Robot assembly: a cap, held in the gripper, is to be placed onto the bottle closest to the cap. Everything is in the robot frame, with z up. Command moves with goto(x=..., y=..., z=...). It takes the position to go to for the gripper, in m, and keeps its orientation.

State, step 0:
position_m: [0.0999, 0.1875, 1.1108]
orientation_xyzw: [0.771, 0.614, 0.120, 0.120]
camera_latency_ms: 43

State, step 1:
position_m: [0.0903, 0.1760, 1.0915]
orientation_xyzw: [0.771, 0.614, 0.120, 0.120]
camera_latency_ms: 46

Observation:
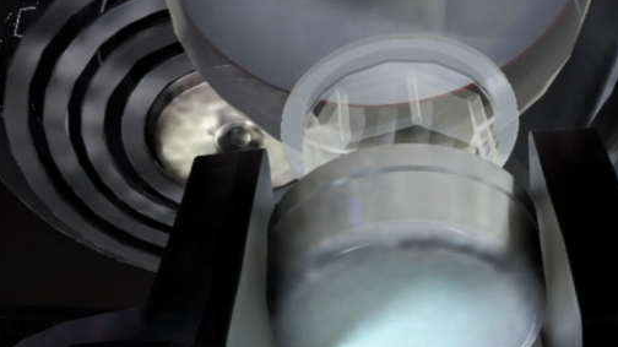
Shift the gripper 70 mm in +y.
goto(x=0.0903, y=0.2460, z=1.0915)

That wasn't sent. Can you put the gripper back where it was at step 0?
goto(x=0.0999, y=0.1875, z=1.1108)
